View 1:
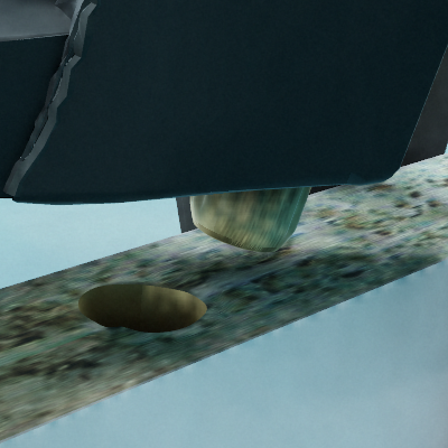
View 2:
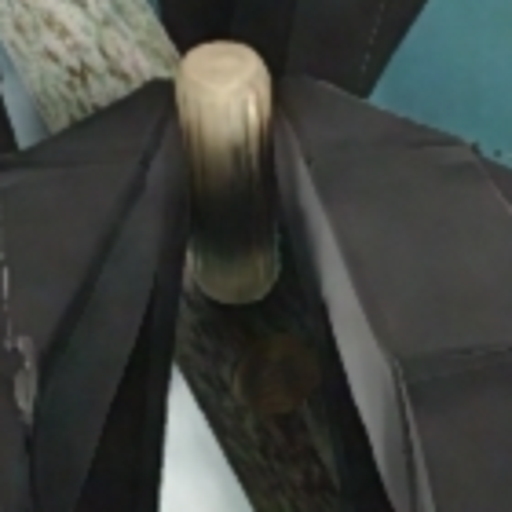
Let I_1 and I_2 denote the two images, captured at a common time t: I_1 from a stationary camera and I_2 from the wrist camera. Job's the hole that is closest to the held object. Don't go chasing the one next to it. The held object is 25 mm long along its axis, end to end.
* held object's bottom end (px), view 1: (234, 238)
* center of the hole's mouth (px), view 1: (143, 306)
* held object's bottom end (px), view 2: (237, 283)
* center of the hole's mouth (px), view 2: (277, 373)
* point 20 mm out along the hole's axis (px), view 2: (271, 241)
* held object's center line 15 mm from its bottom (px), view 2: (227, 152)
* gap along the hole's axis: 2.9 mm
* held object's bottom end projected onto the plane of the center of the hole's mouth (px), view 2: (238, 302)
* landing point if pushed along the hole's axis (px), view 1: (230, 277)
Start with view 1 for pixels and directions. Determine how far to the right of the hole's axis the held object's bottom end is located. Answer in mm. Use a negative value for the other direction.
5.7
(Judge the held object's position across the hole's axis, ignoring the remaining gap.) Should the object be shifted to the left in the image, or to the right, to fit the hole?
It should be shifted to the left.
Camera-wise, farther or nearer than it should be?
Farther
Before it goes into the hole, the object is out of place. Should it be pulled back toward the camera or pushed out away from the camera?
Pulled back
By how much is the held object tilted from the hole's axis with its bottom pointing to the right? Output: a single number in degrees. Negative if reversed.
-13
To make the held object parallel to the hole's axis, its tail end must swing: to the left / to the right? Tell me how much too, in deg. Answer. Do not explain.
13° left
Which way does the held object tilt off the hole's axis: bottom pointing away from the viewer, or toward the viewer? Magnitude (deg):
7° toward
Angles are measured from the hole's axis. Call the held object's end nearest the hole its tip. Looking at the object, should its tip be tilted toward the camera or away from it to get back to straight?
away
